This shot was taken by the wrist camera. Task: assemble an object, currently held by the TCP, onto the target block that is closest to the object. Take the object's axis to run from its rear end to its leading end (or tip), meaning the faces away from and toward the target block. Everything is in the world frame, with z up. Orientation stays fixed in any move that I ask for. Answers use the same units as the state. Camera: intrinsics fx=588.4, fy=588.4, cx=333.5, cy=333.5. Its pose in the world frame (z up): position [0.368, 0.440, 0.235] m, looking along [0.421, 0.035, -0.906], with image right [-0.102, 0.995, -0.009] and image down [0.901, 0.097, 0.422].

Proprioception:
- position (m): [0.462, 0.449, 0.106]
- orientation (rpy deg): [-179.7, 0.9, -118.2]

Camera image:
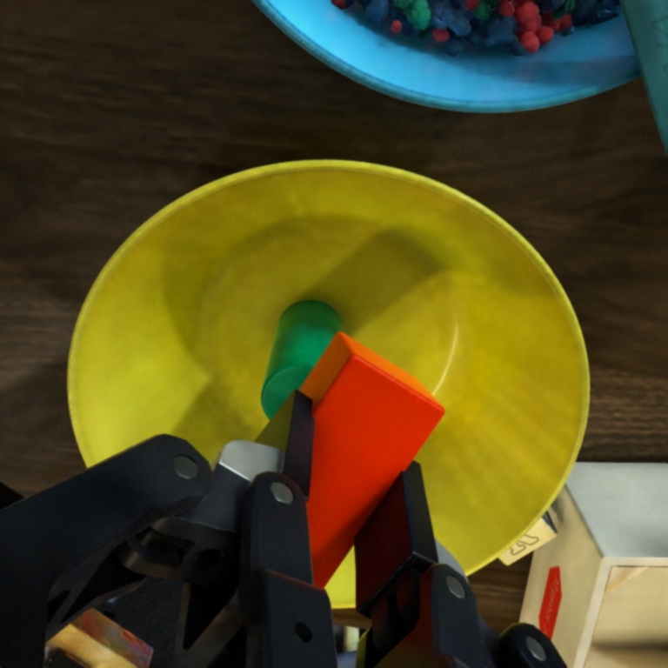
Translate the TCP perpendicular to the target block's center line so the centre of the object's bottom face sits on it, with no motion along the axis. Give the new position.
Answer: [0.465, 0.442, 0.106]
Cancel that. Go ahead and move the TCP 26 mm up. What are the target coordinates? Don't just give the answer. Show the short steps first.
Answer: Now at [0.462, 0.449, 0.106]
Move by [0.000, 0.000, 0.026]
x: 0.462 + 0.000 = 0.462
y: 0.449 + 0.000 = 0.449
z: 0.106 + 0.026 = 0.132
=> [0.462, 0.449, 0.132]
